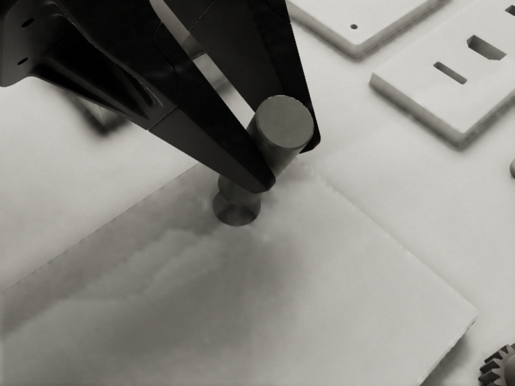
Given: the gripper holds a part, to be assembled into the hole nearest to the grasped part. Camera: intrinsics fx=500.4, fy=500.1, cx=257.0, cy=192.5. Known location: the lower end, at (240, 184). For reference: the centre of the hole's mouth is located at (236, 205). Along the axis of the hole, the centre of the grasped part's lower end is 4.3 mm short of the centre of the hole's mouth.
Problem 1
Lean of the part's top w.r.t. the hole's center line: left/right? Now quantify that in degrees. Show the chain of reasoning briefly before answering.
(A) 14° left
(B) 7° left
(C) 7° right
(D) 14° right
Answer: Lower end at (240, 184)
30 mm back along its center line: (264, 151)
If it were straight, that would be at (241, 127)
The difference has a component of 23.5 px right
At about 3.33 px/mm, that's 23.5 / 3.33 = 7.1 mm
Its top leans asin(7.1 / 30) = 14° that way, so its lower end points left
Answer: D
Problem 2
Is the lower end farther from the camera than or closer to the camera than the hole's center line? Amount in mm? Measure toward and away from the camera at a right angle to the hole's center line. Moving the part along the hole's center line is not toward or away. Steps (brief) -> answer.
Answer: Lower end at (240, 184), hole at (236, 205)
Gap along the axis ≈ 4.3 mm
Pushed straight in, it lands at (240, 191)
Its miss has a component of 13.5 px farther from the camera
Scale that way ≈ 2.34 px/mm
Offset = 13.5 / 2.34 = 5.8 mm
Answer: Farther, 5.8 mm
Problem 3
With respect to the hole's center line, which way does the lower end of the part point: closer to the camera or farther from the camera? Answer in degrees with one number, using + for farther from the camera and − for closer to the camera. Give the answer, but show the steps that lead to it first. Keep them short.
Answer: Lower end at (240, 184)
30 mm back along its center line: (264, 151)
If it were straight, that would be at (241, 127)
The difference has a component of 19.0 px closer to the camera
At about 2.55 px/mm, that's 19.0 / 2.55 = 7.5 mm
Its top leans asin(7.5 / 30) = 14° that way, so its lower end points farther from the camera
Answer: 14
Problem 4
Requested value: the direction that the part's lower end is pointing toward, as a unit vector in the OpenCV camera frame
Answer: [-0.27, 0.32, 0.91]
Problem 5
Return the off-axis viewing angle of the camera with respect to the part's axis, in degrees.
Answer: 24°
